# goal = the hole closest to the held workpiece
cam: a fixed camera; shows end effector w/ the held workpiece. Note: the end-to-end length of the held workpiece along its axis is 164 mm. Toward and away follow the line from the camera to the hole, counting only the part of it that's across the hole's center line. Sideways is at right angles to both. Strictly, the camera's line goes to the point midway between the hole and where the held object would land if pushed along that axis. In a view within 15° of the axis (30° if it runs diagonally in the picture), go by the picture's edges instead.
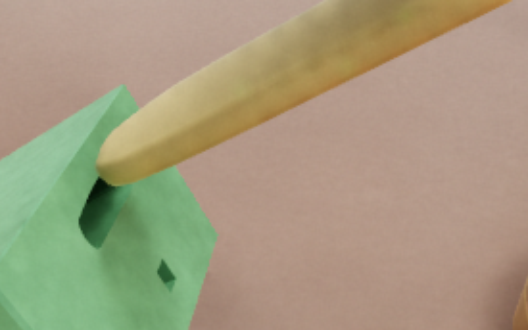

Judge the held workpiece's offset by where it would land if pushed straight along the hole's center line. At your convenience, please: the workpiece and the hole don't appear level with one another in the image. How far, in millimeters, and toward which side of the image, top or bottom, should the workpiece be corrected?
Toward the bottom, 5.0 mm
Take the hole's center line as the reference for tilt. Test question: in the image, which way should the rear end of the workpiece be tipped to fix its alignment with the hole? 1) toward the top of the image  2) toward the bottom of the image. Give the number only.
1
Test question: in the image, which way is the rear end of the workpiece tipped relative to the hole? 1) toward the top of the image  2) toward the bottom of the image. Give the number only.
2
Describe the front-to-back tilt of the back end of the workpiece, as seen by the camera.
Leaning toward the camera
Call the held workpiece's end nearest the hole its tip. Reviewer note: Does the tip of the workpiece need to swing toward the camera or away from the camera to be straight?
The tip needs to swing 11° toward the camera.
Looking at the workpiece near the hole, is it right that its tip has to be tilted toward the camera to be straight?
Yes
